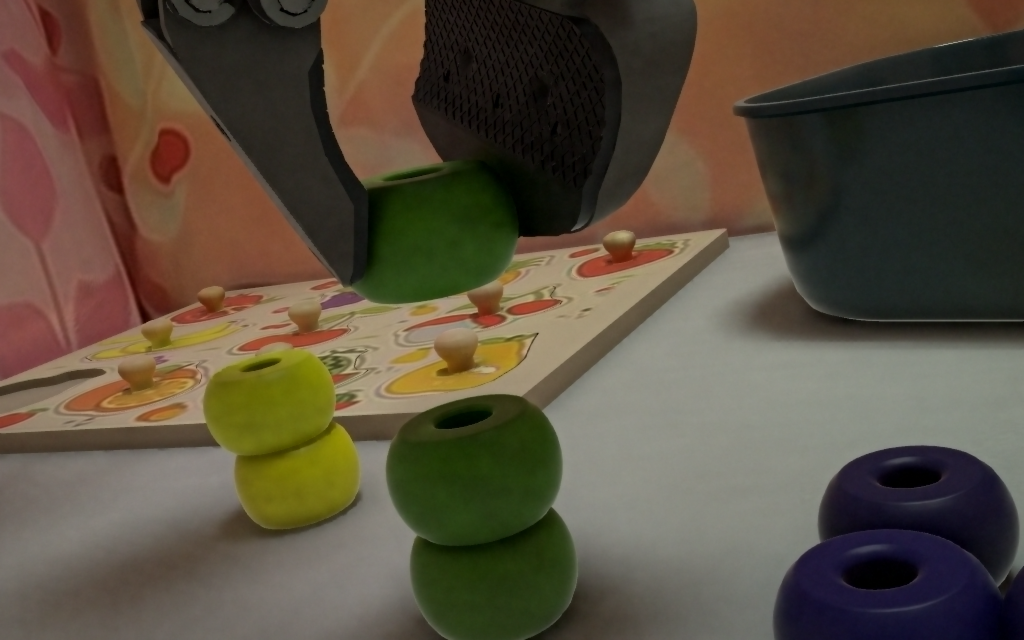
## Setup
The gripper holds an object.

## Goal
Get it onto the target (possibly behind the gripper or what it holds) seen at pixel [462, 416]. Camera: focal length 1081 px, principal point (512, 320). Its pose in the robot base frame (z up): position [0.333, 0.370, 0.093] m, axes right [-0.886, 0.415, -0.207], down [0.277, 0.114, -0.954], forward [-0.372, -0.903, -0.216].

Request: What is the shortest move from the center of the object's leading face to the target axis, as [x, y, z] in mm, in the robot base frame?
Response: [-0.1, -2.1, 0.0]
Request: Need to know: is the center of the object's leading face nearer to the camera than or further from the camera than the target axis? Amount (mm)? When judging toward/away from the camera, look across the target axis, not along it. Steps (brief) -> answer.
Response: Lower end at (435, 285), target at (462, 416)
Gap along the axis ≈ 23.9 mm
Pushed straight on, it lands at (466, 418)
Its miss has a component of 3.4 px nearer to the camera
Scale that way ≈ 1.7 px/mm
Offset = 3.4 / 1.7 = 2.0 mm
Answer: 2.0 mm nearer
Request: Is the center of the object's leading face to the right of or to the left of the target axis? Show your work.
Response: Lower end at (435, 285), target at (462, 416)
Gap along the axis ≈ 23.9 mm
Pushed straight on, it lands at (466, 418)
Its miss has a component of 3.6 px to the right
Scale that way ≈ 5.8 px/mm
Offset = 3.6 / 5.8 = 0.6 mm
Answer: Right
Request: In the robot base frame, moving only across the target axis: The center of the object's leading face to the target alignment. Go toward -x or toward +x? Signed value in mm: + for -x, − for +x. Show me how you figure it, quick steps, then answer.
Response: Move to the right ≈ -0.6 mm, along [-0.95, 0.32, 0.00]
Move further from the camera ≈ 2.0 mm, along [-0.32, -0.95, 0.00]
x: -0.6 × -0.95 + 2.0 × -0.32 = -0.1 mm
Answer: 0.1
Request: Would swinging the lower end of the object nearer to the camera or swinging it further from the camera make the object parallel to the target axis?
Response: Nearer
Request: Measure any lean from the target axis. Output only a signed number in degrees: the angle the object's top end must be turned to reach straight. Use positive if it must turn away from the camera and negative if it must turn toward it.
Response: 2
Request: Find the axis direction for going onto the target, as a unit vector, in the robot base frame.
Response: [0.00, 0.00, -1.00]
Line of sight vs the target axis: 73°
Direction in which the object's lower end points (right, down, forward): [0.18, 0.95, 0.25]
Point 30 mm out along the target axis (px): (423, 249)
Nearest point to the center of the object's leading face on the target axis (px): (431, 283)
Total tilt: 2°
